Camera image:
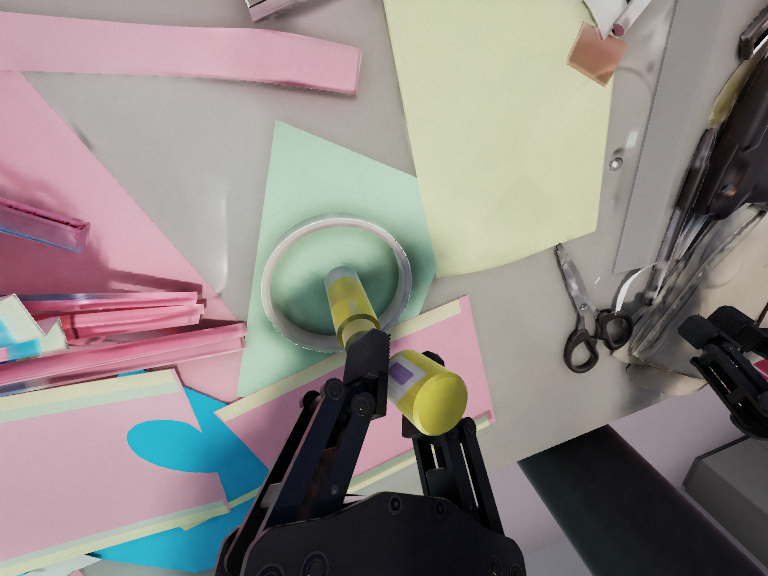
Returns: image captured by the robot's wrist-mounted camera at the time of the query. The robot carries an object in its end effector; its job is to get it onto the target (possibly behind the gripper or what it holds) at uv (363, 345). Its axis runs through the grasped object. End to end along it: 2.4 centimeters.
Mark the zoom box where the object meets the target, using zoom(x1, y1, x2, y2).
zoom(320, 290, 500, 470)
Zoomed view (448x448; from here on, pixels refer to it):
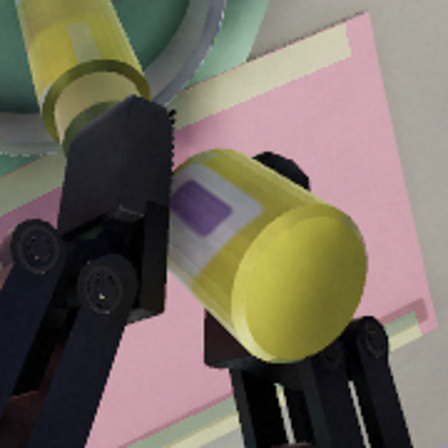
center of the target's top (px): (108, 138)

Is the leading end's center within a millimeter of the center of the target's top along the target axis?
no
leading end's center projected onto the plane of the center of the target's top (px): (166, 116)
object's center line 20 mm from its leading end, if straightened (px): (260, 321)
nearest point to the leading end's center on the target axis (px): (143, 242)

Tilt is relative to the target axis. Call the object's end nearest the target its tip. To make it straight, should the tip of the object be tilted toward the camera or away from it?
The tip should be tilted 13.5° toward the camera.

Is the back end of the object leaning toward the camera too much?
Yes

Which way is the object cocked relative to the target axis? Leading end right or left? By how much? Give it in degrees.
left, 16.3°
